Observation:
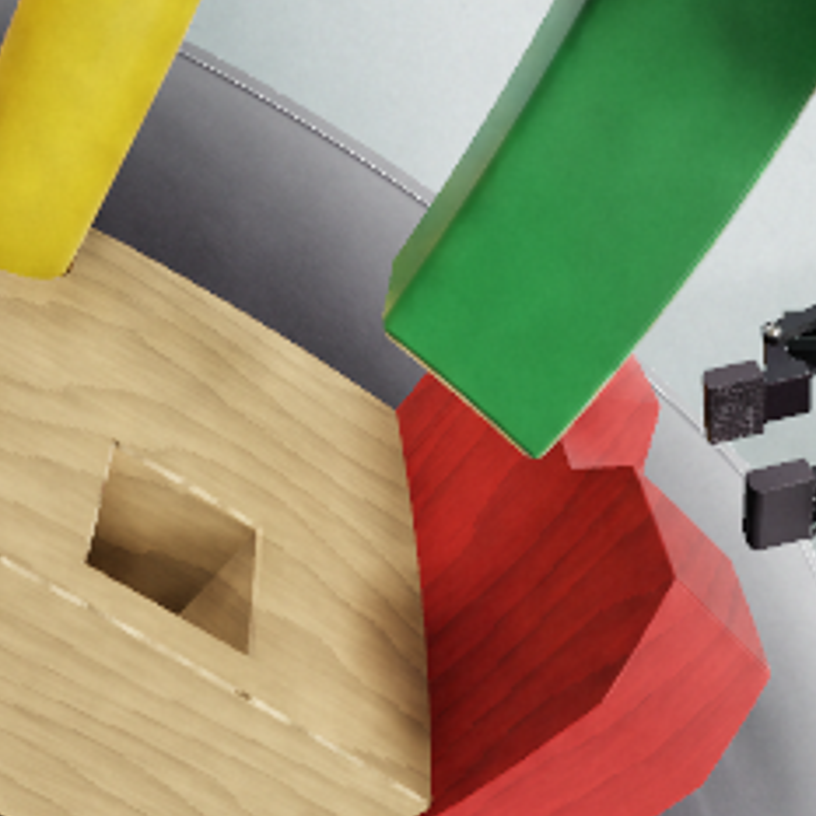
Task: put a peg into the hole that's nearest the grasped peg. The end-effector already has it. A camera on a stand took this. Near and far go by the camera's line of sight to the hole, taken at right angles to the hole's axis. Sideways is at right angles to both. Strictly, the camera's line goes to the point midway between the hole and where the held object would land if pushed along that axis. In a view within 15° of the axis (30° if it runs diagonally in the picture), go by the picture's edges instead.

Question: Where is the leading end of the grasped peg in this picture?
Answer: (459,360)
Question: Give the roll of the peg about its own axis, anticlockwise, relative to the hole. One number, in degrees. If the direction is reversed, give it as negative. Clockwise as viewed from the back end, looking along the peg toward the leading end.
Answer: -13
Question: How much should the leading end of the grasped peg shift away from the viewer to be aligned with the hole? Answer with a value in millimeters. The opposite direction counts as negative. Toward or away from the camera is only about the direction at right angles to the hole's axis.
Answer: -7.3
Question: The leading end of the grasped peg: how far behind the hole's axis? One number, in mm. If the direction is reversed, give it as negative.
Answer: 7.3
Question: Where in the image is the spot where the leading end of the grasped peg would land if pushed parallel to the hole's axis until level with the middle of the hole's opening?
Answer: (275,568)
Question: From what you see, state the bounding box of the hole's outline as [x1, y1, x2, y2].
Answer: [86, 442, 260, 655]
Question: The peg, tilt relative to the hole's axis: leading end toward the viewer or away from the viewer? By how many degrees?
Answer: 0°
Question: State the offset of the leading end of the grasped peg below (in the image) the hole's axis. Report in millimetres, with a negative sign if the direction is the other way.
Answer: 7.4
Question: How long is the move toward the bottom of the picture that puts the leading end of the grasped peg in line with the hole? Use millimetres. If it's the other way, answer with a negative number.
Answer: -7.4
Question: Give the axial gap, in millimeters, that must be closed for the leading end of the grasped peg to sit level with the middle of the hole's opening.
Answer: 25.2 mm
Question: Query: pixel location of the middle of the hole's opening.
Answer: (181,543)
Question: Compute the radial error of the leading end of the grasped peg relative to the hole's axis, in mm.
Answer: 10.4 mm
